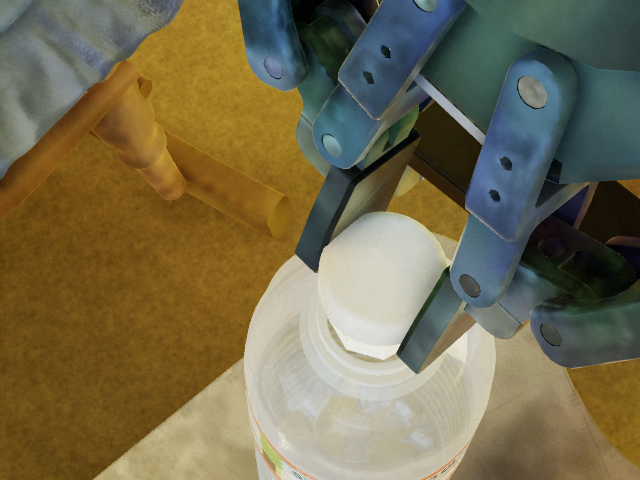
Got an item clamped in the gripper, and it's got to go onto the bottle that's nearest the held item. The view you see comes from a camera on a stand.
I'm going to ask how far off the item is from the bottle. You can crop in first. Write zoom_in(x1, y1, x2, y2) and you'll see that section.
zoom_in(270, 190, 460, 380)
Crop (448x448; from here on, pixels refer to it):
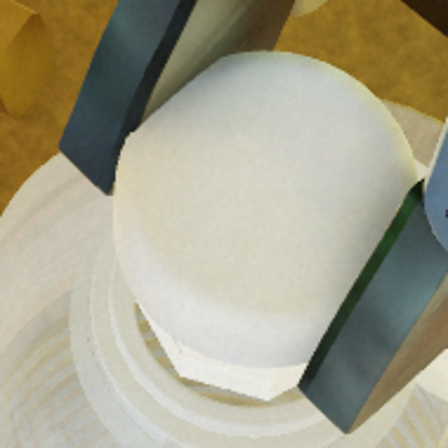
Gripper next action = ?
It's lined up and straight, so slide it straight on.
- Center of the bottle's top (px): (256, 265)
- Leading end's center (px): (264, 223)
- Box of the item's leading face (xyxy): [113, 82, 415, 369]
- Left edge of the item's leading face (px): (115, 199)
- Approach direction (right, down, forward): [-0.02, 0.33, 0.94]
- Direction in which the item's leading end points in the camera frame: [0.01, 0.33, 0.94]
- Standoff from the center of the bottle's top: 13.0 mm
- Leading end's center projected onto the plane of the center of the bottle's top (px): (257, 264)
